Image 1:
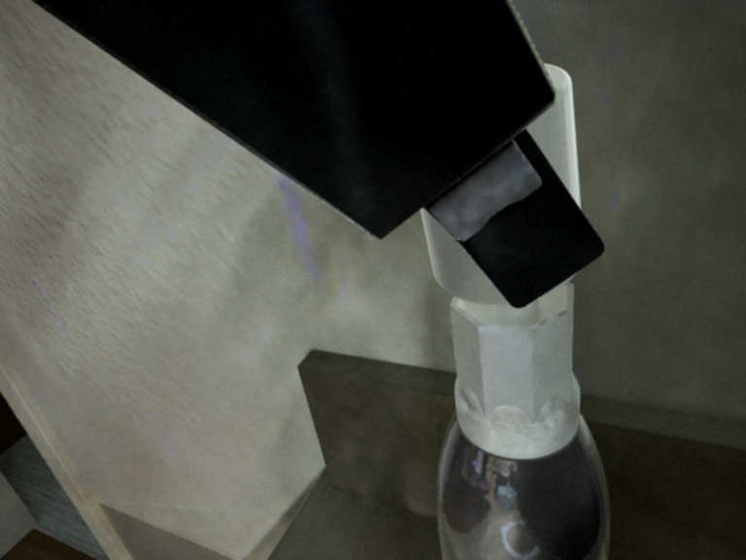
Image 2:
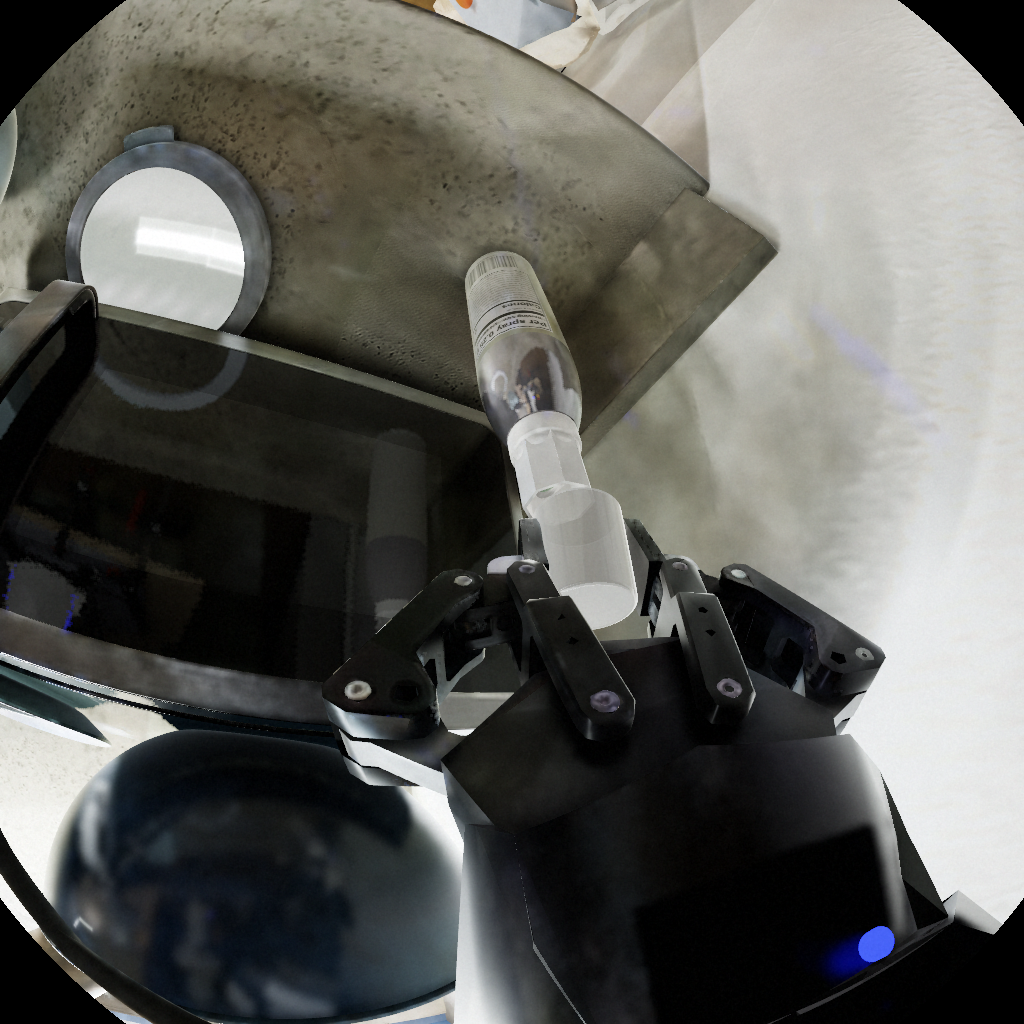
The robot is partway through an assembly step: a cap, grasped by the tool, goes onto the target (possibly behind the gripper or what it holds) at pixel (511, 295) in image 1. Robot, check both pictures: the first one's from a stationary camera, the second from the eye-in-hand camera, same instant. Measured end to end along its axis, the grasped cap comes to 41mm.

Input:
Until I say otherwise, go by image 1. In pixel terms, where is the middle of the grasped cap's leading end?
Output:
[505, 256]
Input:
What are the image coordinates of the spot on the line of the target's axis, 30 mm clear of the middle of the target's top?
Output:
[506, 176]
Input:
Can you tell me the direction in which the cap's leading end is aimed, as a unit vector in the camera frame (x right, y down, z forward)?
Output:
[0.26, 0.78, 0.57]
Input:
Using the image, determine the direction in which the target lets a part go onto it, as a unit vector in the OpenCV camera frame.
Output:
[0.16, 0.87, 0.47]
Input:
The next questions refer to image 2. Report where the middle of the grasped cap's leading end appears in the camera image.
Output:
[577, 519]
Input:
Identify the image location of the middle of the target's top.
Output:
[559, 504]
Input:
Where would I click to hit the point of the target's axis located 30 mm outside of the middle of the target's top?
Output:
[575, 569]
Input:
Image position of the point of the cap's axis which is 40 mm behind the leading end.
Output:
[590, 607]
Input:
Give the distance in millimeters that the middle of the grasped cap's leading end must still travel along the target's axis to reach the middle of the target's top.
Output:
7.8 mm
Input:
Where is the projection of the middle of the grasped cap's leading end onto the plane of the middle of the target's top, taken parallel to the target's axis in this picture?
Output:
[572, 504]
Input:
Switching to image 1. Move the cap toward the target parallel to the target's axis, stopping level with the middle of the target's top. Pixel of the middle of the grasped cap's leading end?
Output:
[506, 283]
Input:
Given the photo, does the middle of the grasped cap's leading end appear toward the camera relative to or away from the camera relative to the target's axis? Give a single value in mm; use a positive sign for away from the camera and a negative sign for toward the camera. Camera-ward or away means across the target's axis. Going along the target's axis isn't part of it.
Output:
5.6
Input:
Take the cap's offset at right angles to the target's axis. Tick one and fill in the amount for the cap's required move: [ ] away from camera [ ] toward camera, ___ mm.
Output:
Toward camera, 5.6 mm
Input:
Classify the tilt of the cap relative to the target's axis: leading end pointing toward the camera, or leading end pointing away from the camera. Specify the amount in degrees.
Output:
away, 8°
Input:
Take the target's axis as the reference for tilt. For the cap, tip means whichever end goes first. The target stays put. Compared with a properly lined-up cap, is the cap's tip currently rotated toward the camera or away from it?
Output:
The tip is rotated 8° away from the camera.
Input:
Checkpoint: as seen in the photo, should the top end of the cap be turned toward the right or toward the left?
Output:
right
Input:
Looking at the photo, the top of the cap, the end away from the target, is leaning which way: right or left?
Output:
left
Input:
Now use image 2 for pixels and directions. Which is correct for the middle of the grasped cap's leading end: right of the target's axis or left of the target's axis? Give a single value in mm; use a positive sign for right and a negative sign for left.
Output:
5.4
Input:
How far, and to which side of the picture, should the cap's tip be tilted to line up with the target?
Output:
5° to the left
